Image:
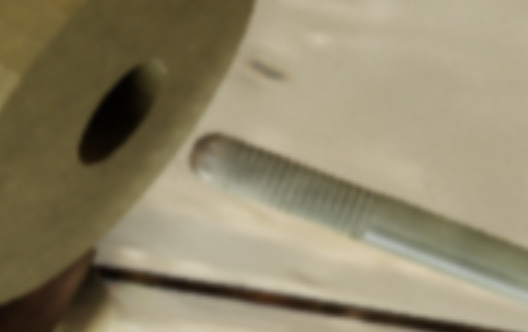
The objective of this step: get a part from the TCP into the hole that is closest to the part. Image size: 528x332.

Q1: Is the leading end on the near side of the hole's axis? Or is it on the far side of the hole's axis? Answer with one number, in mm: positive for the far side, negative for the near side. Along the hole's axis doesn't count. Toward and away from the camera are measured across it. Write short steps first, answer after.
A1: Leading end at (193, 150), hole at (122, 112)
Gap along the axis ≈ 5.5 mm
Pushed straight in, it lands at (140, 115)
Its miss has a component of 16.3 px to the far side
Scale that way ≈ 4.24 px/mm
Offset = 16.3 / 4.24 = 3.8 mm
So: 3.8
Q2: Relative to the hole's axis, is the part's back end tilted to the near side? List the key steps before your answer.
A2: If it were straight, the part would be seen about 74° from end-on
It's seen about 82° from end-on
Its back end leans 82 - 74 = 8° to the far side, so its leading end points to the near side
So: no
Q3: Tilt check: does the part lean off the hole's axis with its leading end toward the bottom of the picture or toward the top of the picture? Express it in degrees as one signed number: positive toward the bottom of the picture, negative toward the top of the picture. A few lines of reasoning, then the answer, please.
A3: Leading end at (193, 150)
20 mm back along its center line: (414, 234)
If it were straight, that would be at (390, 279)
The difference has a component of 51.7 px toward the top of the picture
At about 11.99 px/mm, that's 51.7 / 11.99 = 4.3 mm
Its back end leans asin(4.3 / 20) = 12° that way, so its leading end points toward the bottom of the picture
So: 12
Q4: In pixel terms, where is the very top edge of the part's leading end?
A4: (203, 126)
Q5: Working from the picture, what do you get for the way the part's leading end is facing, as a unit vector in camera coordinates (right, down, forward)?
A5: [-0.92, -0.37, -0.10]
